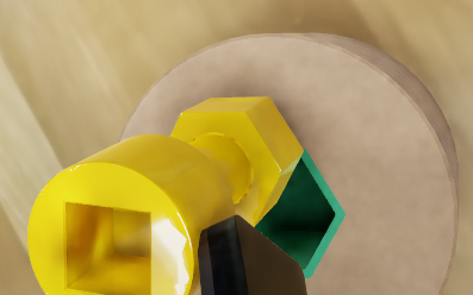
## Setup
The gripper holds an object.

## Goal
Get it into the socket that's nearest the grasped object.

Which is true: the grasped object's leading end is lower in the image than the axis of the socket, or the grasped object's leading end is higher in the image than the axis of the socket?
Higher
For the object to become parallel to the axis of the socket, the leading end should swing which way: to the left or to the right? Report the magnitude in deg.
Left, 3°
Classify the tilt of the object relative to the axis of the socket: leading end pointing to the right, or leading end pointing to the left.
Right
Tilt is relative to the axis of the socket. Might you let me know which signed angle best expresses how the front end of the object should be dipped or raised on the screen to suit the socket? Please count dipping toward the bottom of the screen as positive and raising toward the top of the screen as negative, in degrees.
+6°
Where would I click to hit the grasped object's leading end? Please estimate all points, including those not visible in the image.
[243, 150]
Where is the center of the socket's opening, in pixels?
[271, 213]
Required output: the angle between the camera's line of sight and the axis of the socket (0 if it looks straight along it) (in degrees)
19°
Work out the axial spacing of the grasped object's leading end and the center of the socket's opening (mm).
2 mm
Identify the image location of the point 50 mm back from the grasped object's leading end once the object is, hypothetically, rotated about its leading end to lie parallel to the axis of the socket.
[165, 192]
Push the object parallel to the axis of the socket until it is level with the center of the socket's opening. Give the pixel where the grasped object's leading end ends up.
[245, 148]
